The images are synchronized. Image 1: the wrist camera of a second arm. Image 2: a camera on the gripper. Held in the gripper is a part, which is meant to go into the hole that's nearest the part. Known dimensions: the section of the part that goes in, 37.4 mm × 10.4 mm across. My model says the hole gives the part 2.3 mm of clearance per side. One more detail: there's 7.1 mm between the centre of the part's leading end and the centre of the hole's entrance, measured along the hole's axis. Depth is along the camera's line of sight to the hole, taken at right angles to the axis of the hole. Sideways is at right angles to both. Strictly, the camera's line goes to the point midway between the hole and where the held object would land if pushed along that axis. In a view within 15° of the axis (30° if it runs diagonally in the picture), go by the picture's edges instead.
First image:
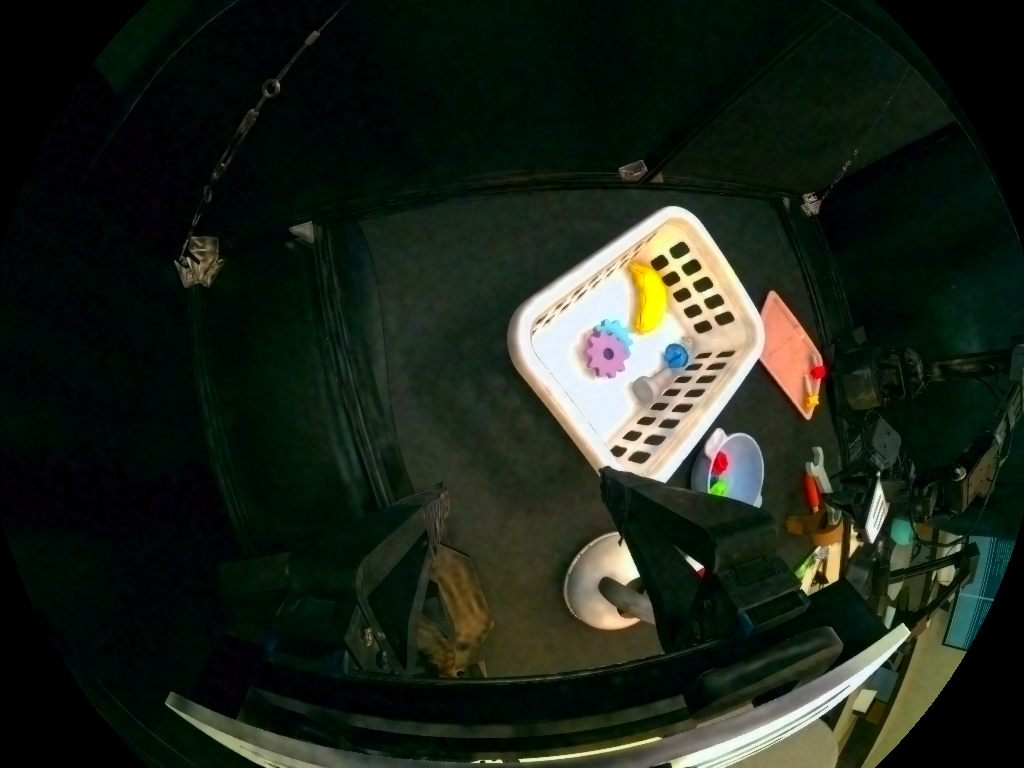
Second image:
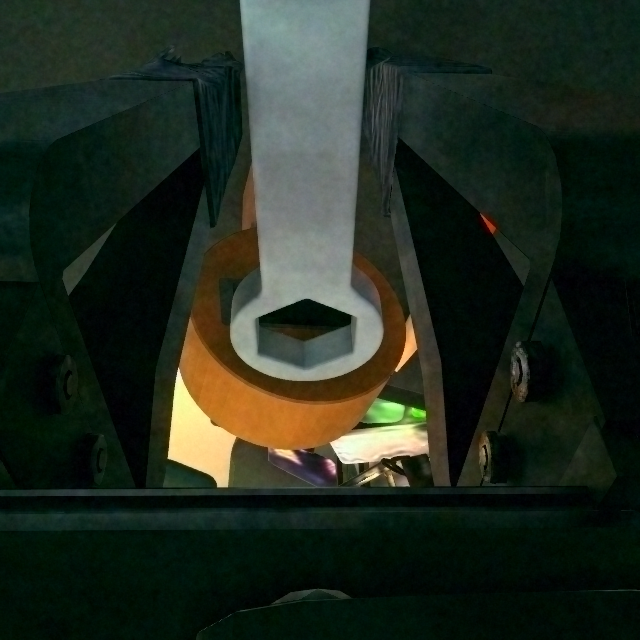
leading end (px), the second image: (307, 366)
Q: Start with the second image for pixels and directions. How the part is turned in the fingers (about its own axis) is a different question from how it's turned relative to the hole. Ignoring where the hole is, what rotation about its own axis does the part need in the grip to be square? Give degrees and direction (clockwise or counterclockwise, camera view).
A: 2° clockwise
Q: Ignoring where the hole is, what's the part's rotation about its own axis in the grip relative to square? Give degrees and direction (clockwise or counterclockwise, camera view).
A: 2° counterclockwise
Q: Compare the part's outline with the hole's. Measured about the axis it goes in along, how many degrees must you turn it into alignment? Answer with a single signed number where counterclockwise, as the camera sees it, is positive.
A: +7 degrees
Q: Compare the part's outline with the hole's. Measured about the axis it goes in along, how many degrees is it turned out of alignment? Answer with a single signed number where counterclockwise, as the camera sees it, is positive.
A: -7 degrees
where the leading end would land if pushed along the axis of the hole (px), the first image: (837, 522)
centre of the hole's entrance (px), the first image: (824, 520)
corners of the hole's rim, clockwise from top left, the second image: (232, 282), (360, 290), (369, 328), (235, 321)
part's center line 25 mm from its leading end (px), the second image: (306, 306)
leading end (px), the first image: (836, 519)
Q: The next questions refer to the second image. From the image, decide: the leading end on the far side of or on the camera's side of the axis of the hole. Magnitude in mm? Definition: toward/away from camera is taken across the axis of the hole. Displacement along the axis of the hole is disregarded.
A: 26.0 mm to the camera's side
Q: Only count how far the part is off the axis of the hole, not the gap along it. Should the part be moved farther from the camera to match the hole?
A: Yes
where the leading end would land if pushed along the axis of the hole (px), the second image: (301, 380)
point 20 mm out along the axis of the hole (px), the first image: (823, 511)
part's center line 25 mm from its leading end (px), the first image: (833, 511)
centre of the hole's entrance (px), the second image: (301, 305)
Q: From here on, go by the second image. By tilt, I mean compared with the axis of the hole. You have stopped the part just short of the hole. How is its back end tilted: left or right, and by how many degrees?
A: Left, 15°
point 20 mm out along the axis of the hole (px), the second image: (319, 262)
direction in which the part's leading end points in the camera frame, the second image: [0.00, 0.64, 0.76]
